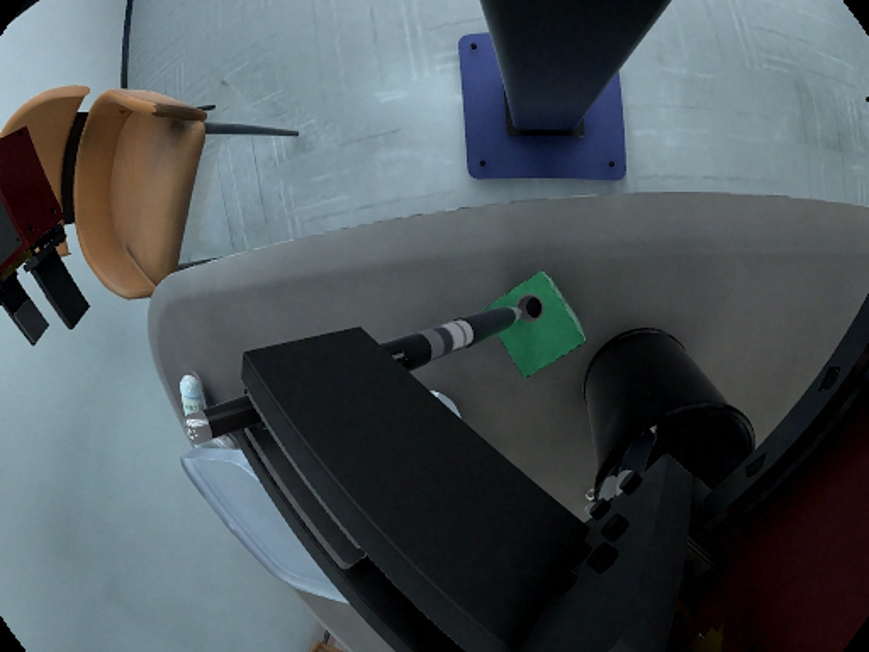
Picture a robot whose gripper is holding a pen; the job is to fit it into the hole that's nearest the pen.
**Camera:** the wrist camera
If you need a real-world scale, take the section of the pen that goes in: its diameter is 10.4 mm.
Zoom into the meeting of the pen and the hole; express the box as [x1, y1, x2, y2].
[450, 240, 620, 410]
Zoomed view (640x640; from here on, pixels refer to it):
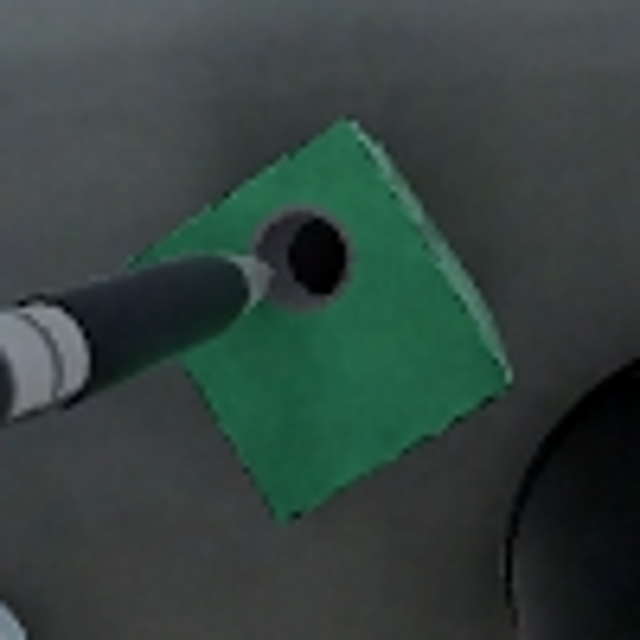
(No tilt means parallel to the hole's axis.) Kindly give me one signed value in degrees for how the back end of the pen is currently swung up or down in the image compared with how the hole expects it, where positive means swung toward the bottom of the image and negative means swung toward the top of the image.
+7°
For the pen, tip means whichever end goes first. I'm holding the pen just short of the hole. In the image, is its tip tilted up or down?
Up
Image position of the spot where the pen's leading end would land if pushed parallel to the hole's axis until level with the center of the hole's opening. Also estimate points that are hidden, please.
[266, 272]
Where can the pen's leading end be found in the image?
[263, 272]
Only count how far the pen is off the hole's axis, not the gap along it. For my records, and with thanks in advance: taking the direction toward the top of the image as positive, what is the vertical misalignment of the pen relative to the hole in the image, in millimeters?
-2 mm
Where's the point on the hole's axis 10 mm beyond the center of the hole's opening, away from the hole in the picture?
[290, 259]
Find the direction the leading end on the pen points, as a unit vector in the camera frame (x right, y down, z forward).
[0.59, -0.18, 0.79]
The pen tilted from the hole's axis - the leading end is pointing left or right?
right
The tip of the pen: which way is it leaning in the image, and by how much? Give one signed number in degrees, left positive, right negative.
-14°
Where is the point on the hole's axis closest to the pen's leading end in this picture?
[299, 258]
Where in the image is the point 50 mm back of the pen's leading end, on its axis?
[55, 350]
